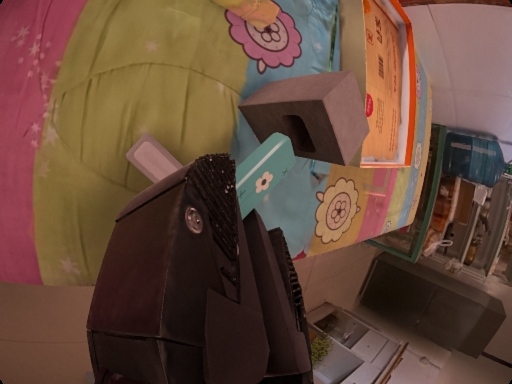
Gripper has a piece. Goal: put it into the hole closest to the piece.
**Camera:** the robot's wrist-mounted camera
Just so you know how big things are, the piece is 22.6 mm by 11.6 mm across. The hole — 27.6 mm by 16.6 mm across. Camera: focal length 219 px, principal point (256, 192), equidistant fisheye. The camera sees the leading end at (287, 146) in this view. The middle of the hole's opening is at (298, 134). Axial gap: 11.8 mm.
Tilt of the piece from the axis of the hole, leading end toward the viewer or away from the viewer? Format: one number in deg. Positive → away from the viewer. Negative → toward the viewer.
-2
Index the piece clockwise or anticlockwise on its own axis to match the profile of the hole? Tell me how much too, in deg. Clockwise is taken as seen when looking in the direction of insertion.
anticlockwise, 16°
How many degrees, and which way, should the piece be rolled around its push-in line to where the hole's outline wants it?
16° counterclockwise.
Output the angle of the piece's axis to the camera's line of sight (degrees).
62°
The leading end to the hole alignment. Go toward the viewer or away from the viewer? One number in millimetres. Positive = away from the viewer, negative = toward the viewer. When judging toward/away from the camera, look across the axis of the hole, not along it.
-0.2
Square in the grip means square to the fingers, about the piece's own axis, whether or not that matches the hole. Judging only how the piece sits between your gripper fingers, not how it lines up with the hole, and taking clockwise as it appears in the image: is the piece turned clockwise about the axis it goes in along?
Yes
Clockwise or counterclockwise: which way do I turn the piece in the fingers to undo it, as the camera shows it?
counterclockwise
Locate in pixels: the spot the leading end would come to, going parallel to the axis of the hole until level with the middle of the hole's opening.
(298, 134)
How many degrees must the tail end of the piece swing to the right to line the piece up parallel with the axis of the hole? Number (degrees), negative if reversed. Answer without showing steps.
2
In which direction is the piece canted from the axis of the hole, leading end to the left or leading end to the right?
right
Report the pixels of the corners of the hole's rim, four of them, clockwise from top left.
(279, 115), (300, 115), (317, 153), (297, 150)
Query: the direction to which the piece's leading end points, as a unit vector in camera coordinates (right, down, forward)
[0.68, -0.70, 0.23]
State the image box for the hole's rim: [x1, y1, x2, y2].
[279, 115, 317, 153]
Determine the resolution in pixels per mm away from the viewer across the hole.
0.9
